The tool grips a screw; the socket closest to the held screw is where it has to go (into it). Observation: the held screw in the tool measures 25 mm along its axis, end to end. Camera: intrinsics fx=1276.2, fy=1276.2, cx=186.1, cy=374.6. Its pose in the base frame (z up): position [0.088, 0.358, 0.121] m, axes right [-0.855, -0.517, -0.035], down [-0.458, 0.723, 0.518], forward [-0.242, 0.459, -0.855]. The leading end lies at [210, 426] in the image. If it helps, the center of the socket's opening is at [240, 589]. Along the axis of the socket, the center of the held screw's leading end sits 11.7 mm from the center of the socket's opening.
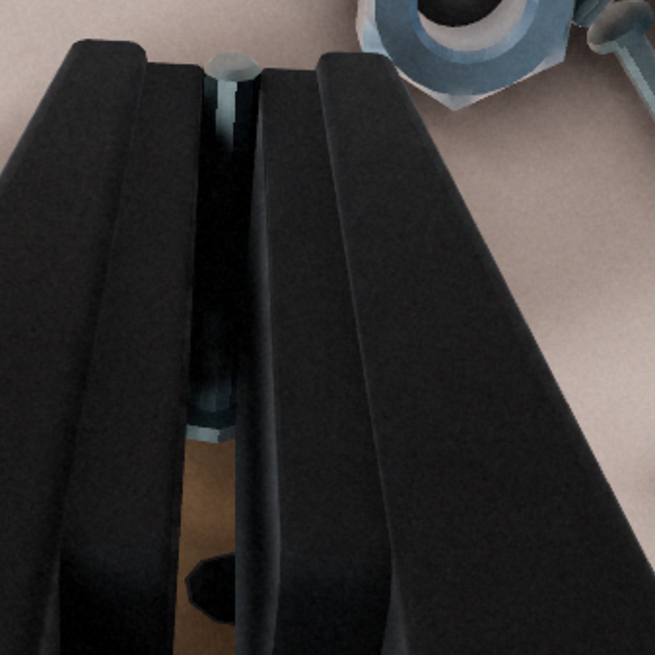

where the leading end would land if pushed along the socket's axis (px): [196, 569]
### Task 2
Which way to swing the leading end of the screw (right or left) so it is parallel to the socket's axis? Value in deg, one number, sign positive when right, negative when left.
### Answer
-1.4
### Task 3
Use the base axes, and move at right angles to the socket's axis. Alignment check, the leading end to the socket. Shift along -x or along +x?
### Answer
-x
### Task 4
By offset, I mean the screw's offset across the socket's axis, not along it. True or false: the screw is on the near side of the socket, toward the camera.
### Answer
False
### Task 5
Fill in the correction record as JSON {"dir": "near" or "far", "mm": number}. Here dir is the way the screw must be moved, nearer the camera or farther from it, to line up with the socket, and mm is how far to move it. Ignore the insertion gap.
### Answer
{"dir": "near", "mm": 1.5}
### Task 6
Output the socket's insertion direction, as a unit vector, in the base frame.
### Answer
[-0.45, 0.89, 0.00]
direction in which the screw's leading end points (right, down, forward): [-0.03, 0.77, 0.63]
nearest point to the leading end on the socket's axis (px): [258, 444]
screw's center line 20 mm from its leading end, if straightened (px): [239, 124]
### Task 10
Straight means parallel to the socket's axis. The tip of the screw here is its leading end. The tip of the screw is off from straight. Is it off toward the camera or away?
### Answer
away
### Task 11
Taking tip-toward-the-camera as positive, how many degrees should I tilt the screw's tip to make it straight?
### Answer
8.0 degrees
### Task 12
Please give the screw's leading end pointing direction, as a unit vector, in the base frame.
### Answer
[-0.48, 0.87, -0.14]
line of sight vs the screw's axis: 48.6 degrees
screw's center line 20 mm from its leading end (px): [227, 144]
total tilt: 8.1 degrees
